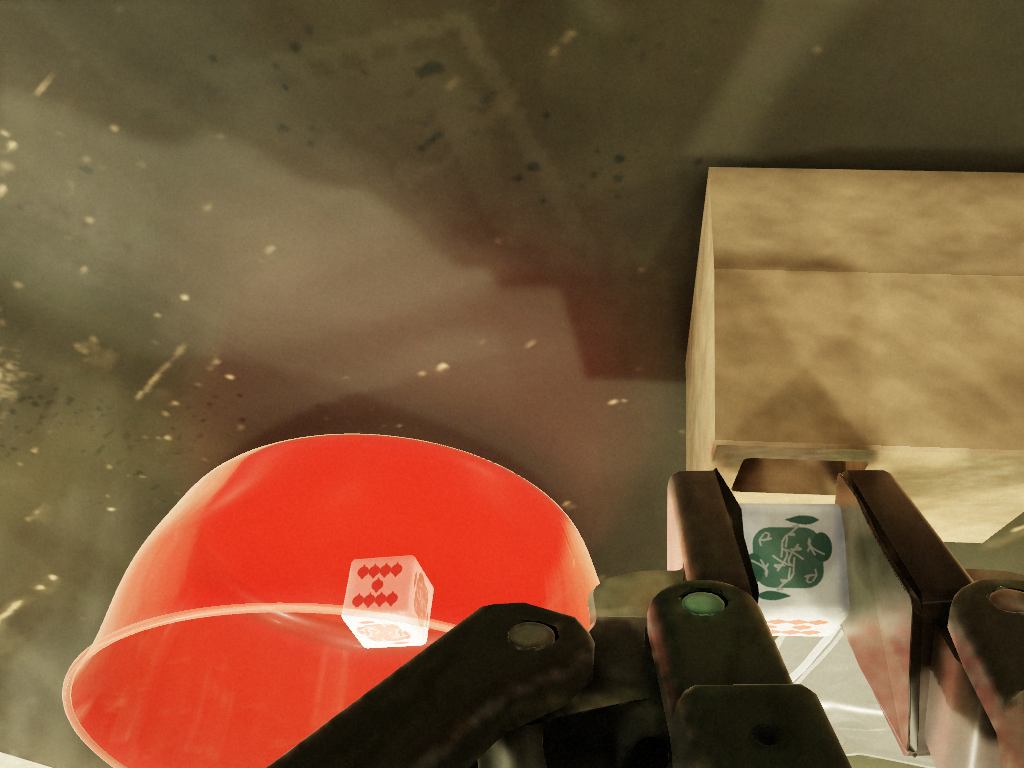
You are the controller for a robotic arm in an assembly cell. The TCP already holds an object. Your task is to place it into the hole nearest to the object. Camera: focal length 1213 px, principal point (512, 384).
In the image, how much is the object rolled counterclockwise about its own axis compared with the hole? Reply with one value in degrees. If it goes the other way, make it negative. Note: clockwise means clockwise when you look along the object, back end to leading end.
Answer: +2

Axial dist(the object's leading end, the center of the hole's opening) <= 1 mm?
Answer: No

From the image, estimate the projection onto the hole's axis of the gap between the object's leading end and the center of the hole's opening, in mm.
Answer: 6.6 mm

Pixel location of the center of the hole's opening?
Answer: (796, 477)

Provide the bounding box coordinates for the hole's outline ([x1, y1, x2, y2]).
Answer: [730, 457, 870, 495]

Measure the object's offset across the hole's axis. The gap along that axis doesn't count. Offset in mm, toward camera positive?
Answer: 2.6 mm

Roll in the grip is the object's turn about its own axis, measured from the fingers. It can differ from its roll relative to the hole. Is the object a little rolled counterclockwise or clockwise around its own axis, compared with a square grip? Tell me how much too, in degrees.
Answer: Counterclockwise, 4°

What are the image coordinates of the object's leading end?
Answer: (778, 516)

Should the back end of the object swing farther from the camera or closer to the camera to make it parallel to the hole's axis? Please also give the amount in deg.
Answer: Farther, 1°

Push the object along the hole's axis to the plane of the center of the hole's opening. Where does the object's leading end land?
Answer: (777, 472)

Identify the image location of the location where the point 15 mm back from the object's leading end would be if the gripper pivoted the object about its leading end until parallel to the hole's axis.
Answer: (780, 621)

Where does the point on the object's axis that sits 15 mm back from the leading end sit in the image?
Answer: (783, 621)

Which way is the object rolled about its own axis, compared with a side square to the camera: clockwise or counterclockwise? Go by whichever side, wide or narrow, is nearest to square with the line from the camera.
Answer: Clockwise

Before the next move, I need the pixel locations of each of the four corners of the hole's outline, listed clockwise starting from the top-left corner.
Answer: (744, 457), (870, 462), (845, 495), (730, 491)
